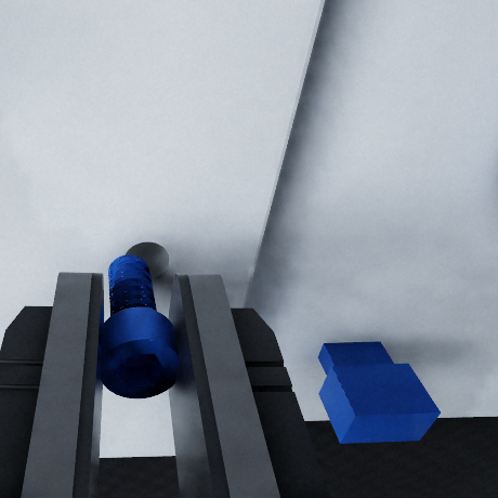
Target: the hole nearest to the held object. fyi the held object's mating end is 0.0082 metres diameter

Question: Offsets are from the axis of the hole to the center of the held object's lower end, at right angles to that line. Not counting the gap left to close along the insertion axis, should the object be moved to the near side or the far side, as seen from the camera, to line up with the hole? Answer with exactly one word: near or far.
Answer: near
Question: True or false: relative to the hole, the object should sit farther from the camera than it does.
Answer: False
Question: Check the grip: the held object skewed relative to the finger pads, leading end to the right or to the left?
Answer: left
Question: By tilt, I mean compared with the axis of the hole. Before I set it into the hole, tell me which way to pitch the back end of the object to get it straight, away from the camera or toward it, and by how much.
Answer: Away from the camera by 5°
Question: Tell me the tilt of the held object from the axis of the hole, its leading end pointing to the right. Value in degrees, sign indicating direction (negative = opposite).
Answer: -1
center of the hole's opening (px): (146, 261)
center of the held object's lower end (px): (128, 271)
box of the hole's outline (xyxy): [124, 242, 169, 278]
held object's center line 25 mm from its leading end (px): (138, 356)
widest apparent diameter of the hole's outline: 45 px
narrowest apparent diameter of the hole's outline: 36 px
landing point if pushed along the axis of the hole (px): (128, 266)
